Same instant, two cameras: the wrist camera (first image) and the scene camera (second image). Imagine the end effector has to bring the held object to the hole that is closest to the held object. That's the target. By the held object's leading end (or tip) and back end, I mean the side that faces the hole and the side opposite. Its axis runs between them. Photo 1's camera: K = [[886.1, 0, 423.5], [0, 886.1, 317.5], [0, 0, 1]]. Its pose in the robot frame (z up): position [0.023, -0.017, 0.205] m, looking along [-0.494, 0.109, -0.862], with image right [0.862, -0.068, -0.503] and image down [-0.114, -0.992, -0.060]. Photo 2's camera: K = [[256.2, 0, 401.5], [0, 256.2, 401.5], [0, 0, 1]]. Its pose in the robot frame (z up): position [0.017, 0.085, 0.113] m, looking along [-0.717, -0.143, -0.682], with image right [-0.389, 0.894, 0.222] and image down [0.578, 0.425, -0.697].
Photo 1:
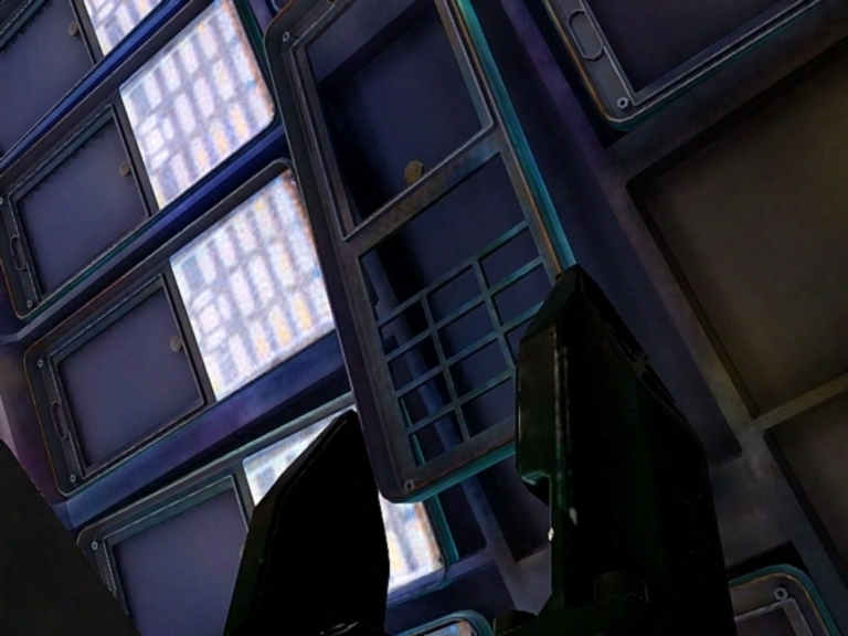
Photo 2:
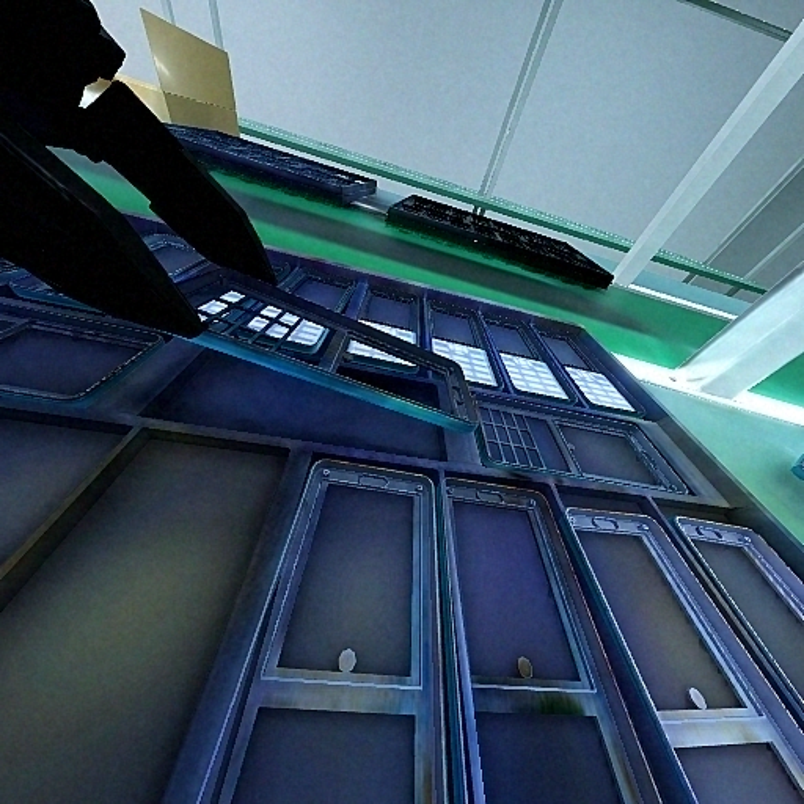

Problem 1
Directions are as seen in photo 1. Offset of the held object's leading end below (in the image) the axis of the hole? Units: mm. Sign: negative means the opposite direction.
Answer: -9
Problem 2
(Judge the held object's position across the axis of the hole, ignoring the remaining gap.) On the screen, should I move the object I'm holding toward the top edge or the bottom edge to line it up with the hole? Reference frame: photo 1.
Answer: bottom
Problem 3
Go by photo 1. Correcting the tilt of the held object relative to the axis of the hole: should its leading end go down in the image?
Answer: no
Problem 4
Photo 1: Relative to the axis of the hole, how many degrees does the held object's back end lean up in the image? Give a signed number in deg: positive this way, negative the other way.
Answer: 3
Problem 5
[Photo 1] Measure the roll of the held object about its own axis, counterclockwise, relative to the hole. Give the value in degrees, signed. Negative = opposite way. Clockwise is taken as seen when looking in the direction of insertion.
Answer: -1
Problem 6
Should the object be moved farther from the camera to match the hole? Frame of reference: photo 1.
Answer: No
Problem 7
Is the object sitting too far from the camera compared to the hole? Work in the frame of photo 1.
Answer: Yes
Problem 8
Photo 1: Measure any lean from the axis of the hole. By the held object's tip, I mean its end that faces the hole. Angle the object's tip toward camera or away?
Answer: away
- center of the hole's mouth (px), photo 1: (492, 246)
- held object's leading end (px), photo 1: (419, 182)
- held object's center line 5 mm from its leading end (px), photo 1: (404, 175)
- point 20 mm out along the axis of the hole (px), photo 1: (453, 234)
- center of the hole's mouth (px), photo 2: (320, 396)
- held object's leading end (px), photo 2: (341, 356)
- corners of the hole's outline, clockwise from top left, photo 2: (132, 416), (211, 340), (438, 383), (448, 462)
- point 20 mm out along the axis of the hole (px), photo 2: (320, 367)
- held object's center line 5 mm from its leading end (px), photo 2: (344, 347)
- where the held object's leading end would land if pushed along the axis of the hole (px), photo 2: (338, 402)
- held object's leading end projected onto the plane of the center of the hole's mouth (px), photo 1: (482, 206)
